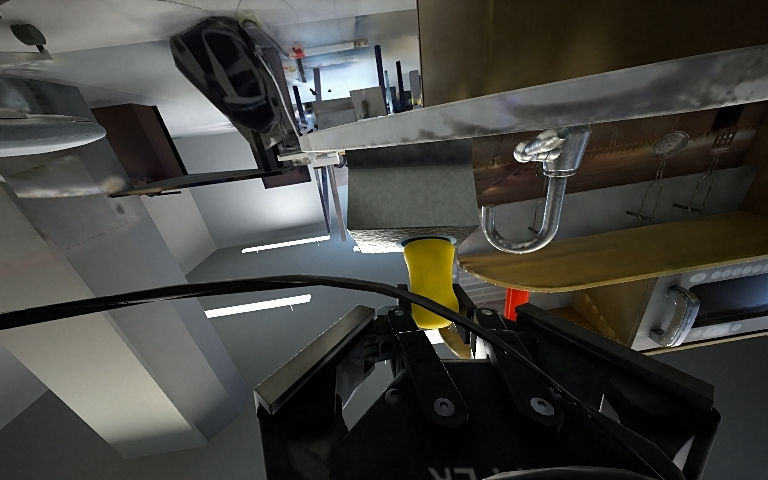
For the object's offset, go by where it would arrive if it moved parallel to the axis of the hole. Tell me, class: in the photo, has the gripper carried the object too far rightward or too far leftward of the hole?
It has carried it too far rightward.
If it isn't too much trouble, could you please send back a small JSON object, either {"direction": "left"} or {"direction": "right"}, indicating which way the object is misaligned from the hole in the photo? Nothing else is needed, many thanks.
{"direction": "right"}
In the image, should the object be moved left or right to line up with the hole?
Left
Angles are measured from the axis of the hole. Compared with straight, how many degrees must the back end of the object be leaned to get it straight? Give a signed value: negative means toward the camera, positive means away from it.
+5°
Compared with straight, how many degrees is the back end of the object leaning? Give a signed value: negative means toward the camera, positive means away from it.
-5°
